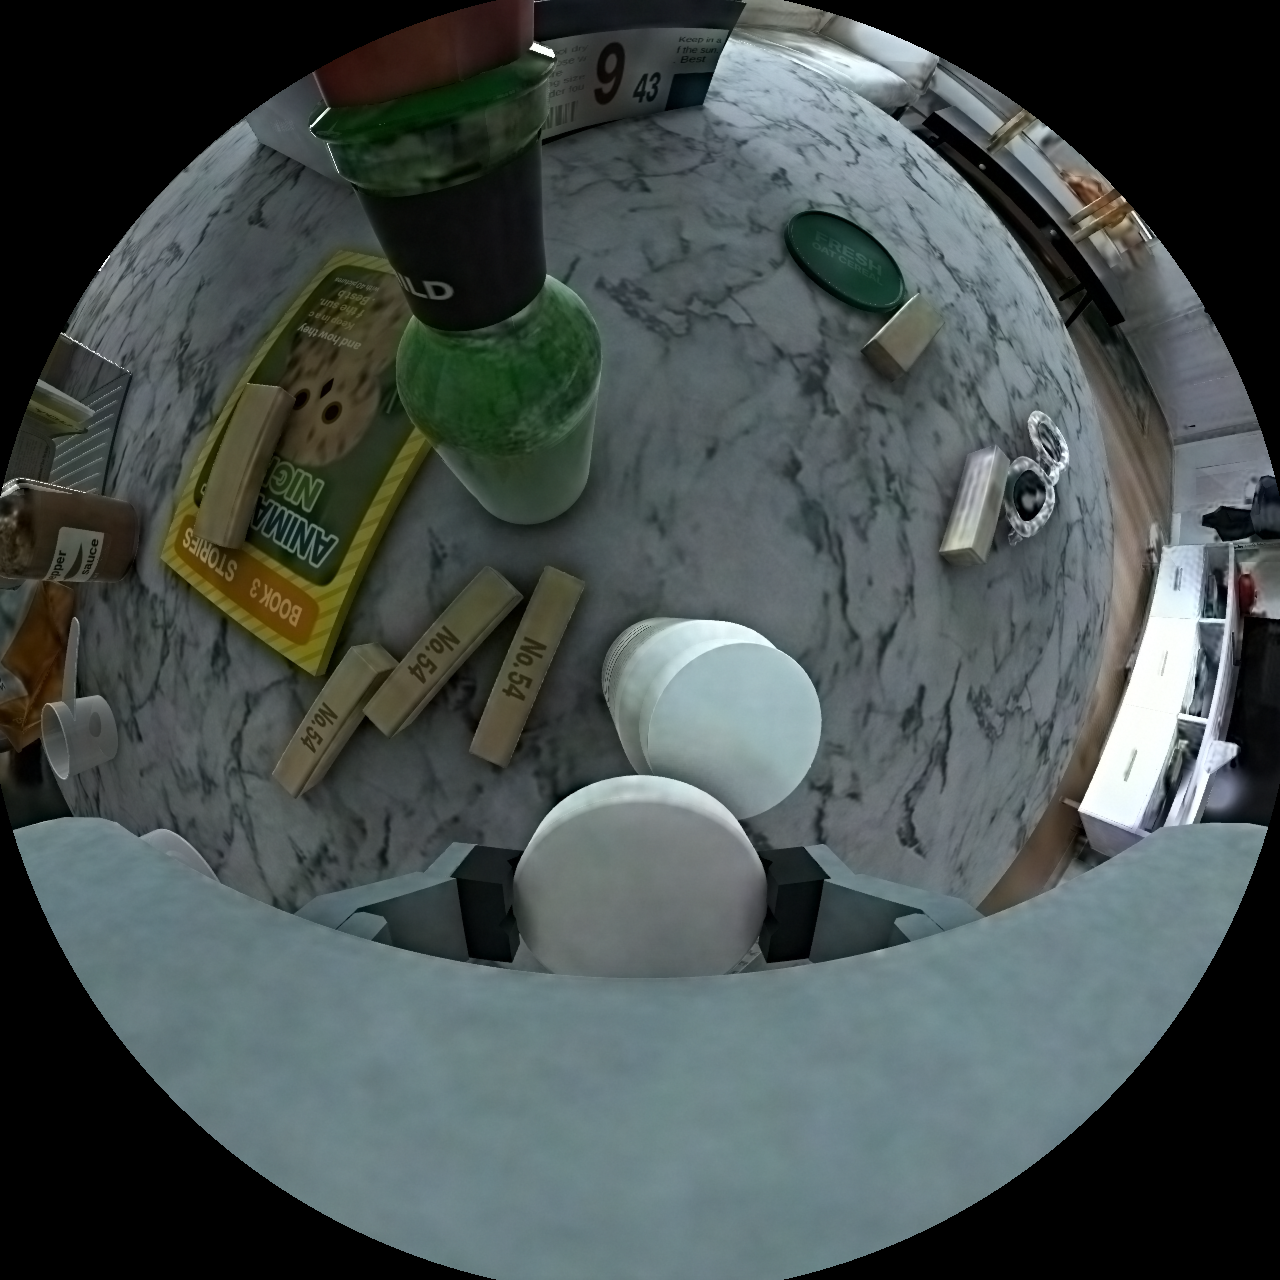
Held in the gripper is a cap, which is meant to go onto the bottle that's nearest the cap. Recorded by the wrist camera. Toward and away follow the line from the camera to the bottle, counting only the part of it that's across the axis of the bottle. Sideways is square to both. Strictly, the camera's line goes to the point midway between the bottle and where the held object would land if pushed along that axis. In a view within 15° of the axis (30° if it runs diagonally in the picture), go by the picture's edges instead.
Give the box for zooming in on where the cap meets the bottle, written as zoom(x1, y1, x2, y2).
zoom(390, 410, 1060, 1080)
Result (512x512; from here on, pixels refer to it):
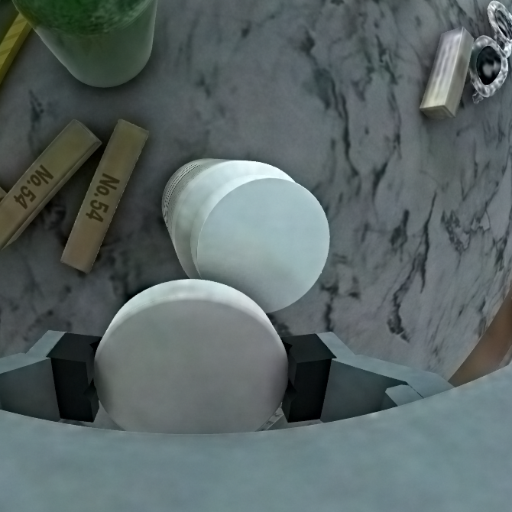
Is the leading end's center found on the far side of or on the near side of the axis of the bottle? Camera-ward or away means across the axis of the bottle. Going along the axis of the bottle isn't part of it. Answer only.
far side
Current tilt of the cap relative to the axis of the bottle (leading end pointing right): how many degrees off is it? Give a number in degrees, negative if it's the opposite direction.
4.6
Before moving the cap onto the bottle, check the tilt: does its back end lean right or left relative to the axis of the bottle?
left
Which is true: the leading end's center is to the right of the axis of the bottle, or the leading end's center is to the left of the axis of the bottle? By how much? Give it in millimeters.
34.0 mm left
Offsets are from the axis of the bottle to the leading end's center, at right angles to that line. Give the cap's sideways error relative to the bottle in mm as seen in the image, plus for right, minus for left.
-34.0 mm
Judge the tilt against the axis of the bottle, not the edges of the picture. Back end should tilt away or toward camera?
away
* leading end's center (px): (190, 360)
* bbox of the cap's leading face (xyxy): [104, 279, 277, 424]
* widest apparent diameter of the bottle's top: 143 px
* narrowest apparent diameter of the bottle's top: 126 px
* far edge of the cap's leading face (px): (231, 416)
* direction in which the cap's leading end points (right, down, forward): [0.00, 0.02, 1.00]
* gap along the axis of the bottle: 10.2 mm
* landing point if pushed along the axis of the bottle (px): (185, 341)
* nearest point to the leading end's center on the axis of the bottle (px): (281, 259)
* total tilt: 9.4°
